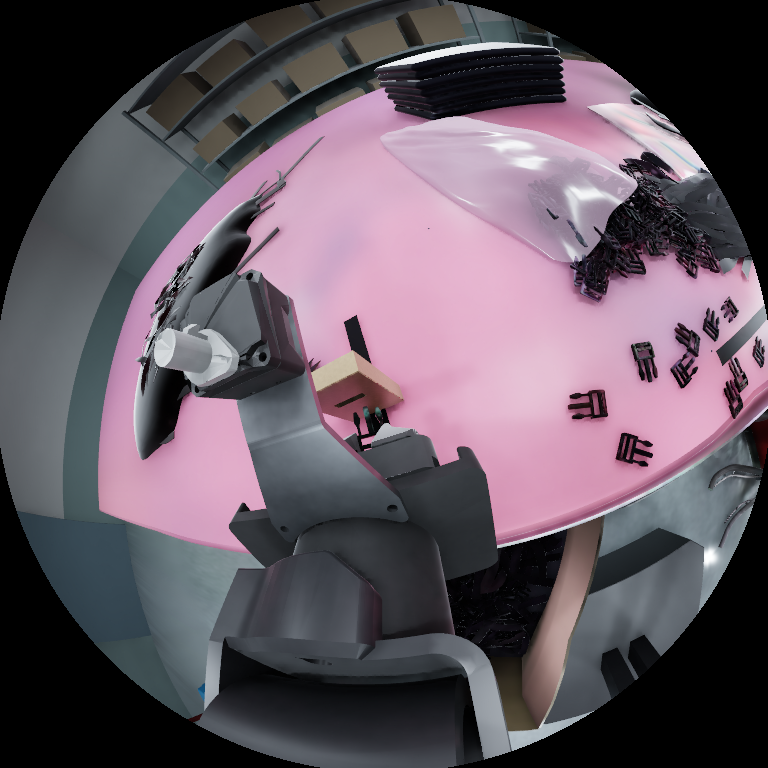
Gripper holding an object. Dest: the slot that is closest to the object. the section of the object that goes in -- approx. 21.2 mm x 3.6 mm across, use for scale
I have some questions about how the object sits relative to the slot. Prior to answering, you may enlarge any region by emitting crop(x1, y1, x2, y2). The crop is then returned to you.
crop(310, 350, 410, 450)
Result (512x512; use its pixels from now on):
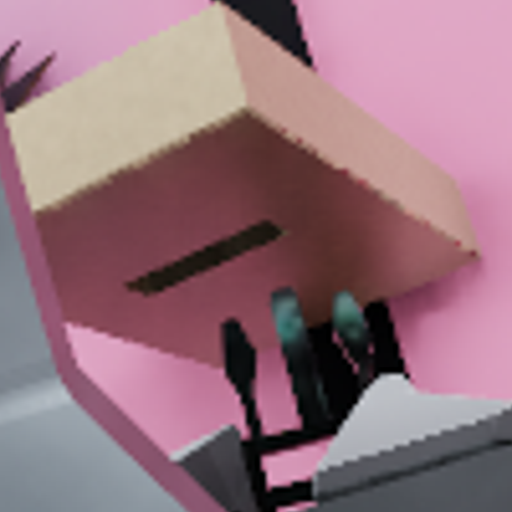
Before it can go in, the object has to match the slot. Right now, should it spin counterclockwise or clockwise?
counterclockwise
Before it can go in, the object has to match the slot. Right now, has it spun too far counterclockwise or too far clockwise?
clockwise
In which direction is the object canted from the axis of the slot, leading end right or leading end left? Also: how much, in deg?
right, 0.8°
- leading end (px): [281, 291]
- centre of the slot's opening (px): [205, 259]
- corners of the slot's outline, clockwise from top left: [120, 286], [265, 219], [291, 232], [149, 296]
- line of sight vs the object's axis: 70.8°
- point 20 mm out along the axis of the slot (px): [237, 385]
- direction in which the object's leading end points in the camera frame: [-0.26, -0.88, 0.39]
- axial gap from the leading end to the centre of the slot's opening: 8.9 mm
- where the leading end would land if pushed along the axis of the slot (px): [266, 236]
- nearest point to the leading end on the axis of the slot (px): [219, 314]
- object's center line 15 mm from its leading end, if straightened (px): [308, 389]
